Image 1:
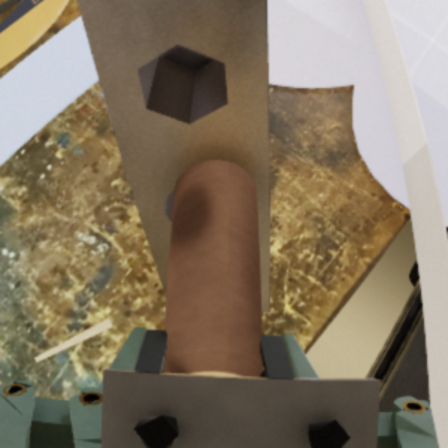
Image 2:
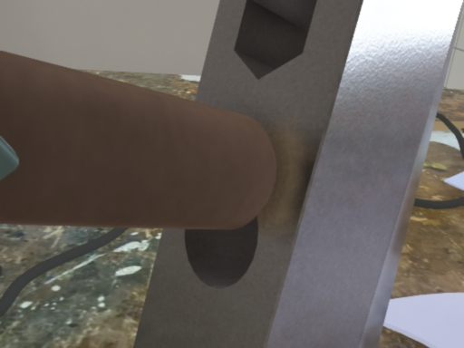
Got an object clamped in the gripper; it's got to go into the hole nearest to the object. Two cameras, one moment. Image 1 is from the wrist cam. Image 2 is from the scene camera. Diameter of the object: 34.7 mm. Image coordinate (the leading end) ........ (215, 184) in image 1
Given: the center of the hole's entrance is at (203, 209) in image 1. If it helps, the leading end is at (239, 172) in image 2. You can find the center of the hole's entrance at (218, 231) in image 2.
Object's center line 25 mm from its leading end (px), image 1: (215, 230)
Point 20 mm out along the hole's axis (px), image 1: (201, 243)
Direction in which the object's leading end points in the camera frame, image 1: [-0.01, -0.82, 0.57]
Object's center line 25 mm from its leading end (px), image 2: (173, 163)
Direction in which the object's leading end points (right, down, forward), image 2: [0.73, 0.10, 0.68]
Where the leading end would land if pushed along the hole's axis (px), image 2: (250, 174)
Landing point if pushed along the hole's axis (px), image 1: (216, 176)
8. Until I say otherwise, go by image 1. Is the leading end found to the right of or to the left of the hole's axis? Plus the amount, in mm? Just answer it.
5.1 mm right
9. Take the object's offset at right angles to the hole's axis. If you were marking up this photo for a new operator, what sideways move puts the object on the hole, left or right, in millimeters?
Left, 5.1 mm
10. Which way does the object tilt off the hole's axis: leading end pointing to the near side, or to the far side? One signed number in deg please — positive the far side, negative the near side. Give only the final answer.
-1.3
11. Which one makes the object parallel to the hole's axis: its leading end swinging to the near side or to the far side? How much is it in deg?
1.3° to the far side
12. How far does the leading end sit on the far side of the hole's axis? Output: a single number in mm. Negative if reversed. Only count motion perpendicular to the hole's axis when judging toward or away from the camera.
-22.5
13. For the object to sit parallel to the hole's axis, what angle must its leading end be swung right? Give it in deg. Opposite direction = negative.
1.2
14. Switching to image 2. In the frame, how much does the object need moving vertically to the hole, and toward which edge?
19.4 mm, toward the bottom edge
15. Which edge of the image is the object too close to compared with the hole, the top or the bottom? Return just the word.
top
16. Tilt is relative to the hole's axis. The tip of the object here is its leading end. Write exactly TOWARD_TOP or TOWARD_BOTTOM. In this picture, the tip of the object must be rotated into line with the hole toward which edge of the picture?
TOWARD_BOTTOM
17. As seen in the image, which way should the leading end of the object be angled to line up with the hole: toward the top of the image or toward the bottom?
bottom
